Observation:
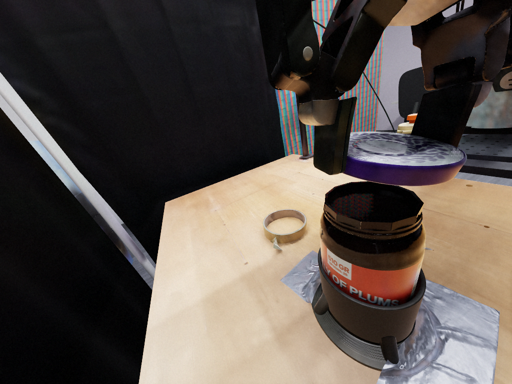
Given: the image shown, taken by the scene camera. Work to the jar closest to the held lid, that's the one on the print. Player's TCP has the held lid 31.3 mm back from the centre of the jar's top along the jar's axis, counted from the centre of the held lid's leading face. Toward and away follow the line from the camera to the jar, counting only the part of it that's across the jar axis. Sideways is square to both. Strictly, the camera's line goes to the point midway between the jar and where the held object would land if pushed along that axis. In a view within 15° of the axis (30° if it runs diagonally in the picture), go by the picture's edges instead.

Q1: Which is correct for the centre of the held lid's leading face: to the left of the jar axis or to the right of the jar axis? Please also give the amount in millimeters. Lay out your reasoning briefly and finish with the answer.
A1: Leading end at (377, 160), jar at (367, 197)
Gap along the axis ≈ 31.3 mm
Pushed straight on, it lands at (373, 202)
Its miss has a component of 7.3 px right
Scale that way ≈ 1.68 px/mm
Offset = 7.3 / 1.68 = 4.3 mm
So: Right, 4.3 mm

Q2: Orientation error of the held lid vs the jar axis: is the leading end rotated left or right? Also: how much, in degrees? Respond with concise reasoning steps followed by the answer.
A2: Leading end at (377, 160)
10 mm back along its center line: (383, 144)
If it were straight, that would be at (379, 144)
The difference has a component of 4.4 px right
At about 2.13 px/mm, that's 4.4 / 2.13 = 2.1 mm
Its upper end leans asin(2.1 / 10) = 12° that way, so its leading end points left
So: Left, 12°

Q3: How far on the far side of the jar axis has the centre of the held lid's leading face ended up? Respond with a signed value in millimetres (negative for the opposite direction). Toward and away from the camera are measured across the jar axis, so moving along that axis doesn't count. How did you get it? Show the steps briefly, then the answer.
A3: Leading end at (377, 160), jar at (367, 197)
Gap along the axis ≈ 31.3 mm
Pushed straight on, it lands at (373, 202)
Its miss has a component of 4.2 px to the near side
Scale that way ≈ 0.7 px/mm
Offset = 4.2 / 0.7 = 6.0 mm
So: -6.0

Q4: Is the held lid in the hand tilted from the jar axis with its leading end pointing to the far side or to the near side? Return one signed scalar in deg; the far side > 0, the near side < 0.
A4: 0
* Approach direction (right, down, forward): [0.23, 0.88, 0.42]
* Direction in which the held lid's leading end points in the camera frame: [0.06, 0.84, 0.53]
